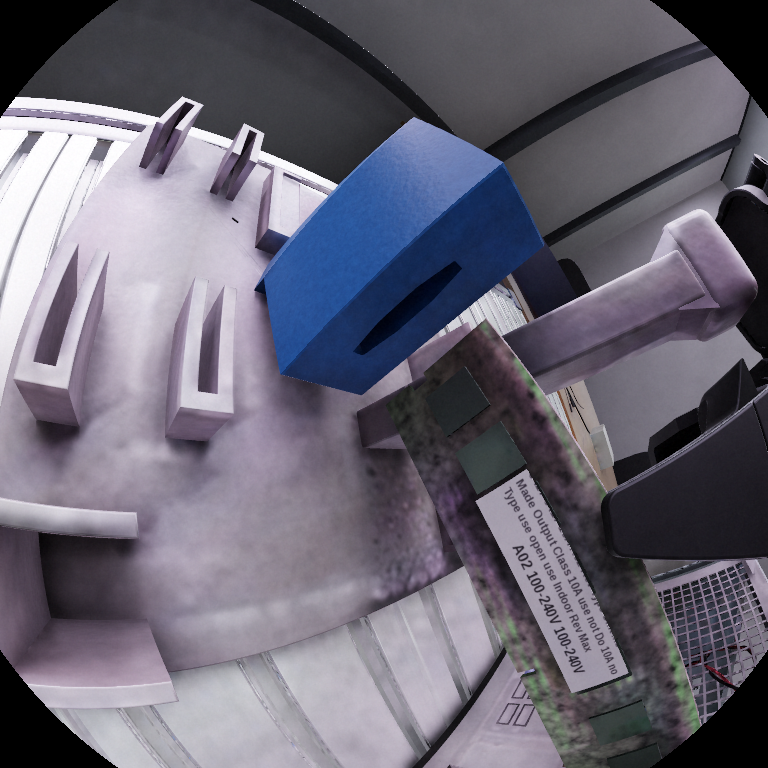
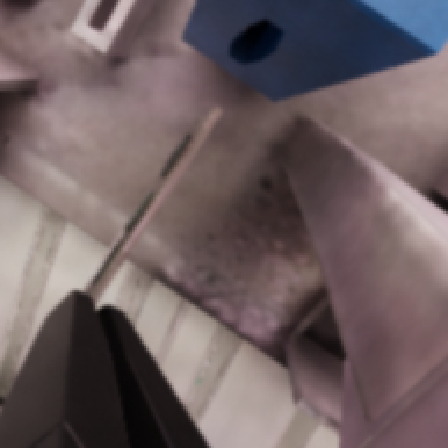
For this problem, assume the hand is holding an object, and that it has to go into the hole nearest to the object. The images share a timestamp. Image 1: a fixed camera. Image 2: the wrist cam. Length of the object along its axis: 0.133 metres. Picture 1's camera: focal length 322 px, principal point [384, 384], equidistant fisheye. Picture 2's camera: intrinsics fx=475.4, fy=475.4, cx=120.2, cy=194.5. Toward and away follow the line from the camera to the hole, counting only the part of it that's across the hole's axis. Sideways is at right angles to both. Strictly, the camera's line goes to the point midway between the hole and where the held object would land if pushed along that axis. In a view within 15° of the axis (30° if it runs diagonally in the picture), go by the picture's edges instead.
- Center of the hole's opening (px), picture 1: [405, 311]
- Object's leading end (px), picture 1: [434, 364]
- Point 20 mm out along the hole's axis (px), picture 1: [439, 372]
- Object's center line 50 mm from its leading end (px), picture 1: [551, 569]
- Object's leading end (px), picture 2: [206, 116]
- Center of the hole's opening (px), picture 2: [252, 46]
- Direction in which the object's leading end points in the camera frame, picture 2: [0.54, -0.84, -0.07]
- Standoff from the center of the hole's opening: 17.5 mm
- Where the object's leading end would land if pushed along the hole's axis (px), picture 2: [253, 47]
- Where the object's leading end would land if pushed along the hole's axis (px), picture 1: [405, 312]
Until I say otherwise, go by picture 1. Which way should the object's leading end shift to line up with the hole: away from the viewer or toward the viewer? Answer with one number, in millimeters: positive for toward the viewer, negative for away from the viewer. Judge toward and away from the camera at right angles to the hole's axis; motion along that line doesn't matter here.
0.3
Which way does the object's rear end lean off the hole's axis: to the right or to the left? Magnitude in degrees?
Right, 3.1 deg
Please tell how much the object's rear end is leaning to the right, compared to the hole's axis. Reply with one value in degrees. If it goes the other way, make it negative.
3.1
